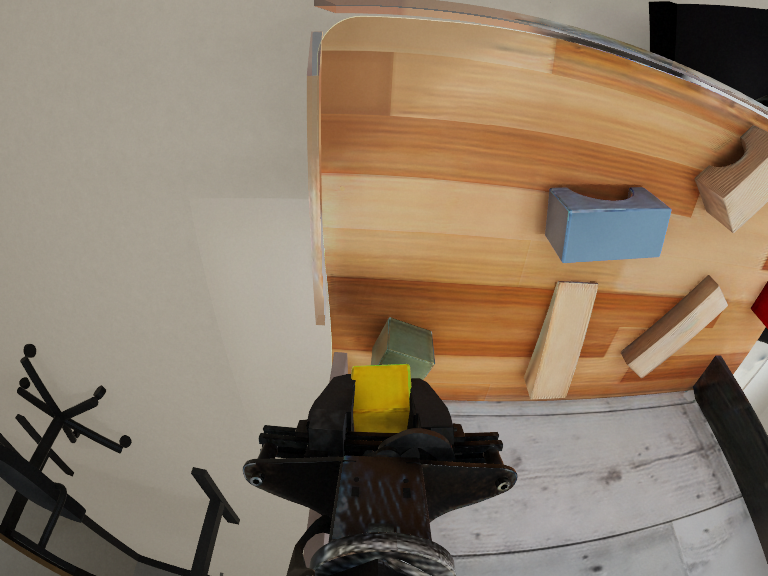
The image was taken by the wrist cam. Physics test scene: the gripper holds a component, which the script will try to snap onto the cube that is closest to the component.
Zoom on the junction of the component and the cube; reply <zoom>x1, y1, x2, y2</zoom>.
<zoom>300, 240, 490, 430</zoom>
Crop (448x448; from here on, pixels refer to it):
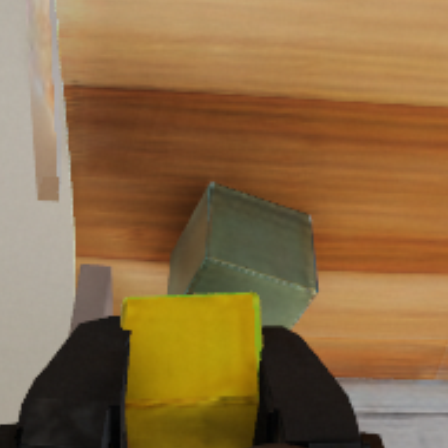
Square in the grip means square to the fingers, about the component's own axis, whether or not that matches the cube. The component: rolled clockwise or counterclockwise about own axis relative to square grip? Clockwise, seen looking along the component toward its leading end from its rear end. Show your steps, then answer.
Across its leading end, its midline runs from [129, 338] to [260, 333]
Square in the fingers, that would run from [129, 333] to [260, 337]
So it's rolled about 6° counterclockwise
Answer: Counterclockwise
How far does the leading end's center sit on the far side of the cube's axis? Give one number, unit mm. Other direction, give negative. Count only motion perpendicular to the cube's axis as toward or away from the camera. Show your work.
Leading end at [194, 336], cube at [239, 313]
Gap along the axis ≈ 21.6 mm
Pushed straight on, it lands at [197, 266]
Its miss has a component of 46.3 px toward the camera
Scale that way ≈ 2.81 px/mm
Offset = 46.3 / 2.81 = 16.5 mm
Answer: -16.5
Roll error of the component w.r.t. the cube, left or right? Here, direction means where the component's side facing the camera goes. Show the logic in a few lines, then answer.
Across its leading end, its midline runs from [129, 338] to [260, 333]
Matched to the cube, that would run from [132, 318] to [254, 351]
So it's rolled about 26° left
Answer: Left
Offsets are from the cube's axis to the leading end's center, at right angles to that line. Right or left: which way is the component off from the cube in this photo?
It's off to the left.
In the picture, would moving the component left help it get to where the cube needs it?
No
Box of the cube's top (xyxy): [161, 258, 321, 362]
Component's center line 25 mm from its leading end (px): [193, 429]
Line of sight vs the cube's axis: 48 degrees
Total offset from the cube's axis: 19.5 mm
